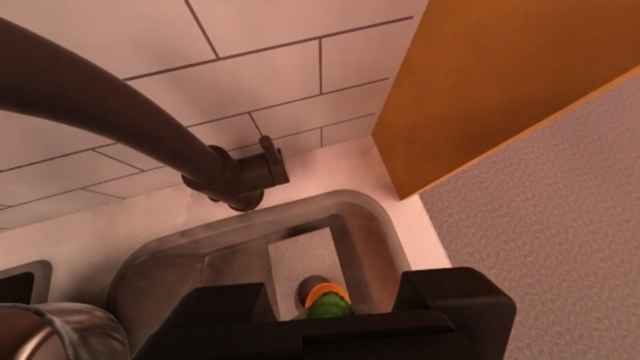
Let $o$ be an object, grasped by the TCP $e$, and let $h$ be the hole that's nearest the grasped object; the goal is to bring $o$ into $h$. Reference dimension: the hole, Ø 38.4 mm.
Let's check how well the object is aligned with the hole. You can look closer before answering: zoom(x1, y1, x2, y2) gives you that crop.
zoom(270, 220, 410, 360)
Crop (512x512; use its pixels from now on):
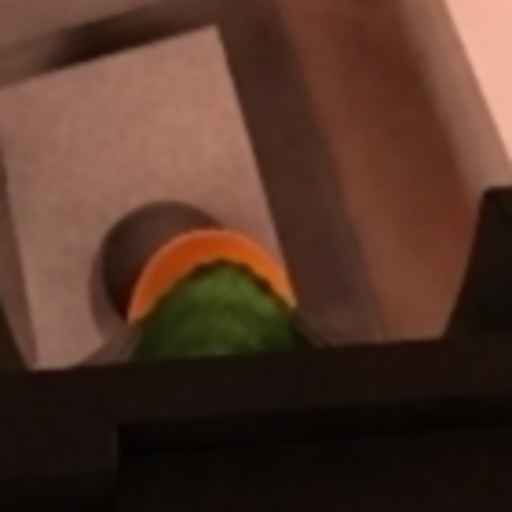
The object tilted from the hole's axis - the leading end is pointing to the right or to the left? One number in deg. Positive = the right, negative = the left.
0.5
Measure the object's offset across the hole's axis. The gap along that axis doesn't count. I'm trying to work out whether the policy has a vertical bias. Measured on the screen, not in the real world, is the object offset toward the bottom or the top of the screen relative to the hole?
Bottom
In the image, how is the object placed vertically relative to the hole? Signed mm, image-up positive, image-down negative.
-4.2 mm
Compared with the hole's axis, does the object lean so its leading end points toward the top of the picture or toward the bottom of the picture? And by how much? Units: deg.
down, 5.4 degrees
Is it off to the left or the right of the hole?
right
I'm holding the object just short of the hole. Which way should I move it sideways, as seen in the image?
Left.
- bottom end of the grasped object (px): (212, 317)
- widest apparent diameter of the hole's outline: 179 px
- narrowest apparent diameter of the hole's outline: 155 px
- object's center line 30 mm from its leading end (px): (214, 349)
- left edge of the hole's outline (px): (88, 286)
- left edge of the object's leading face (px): (132, 317)
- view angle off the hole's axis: 13.3 degrees
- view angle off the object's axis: 9.6 degrees
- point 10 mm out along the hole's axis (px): (164, 298)
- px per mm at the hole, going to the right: 4.1
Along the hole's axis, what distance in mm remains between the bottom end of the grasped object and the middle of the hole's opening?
Hard to tell from nearly end-on: about 0 to 18 mm. A look from the side would help.
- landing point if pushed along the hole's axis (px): (211, 307)
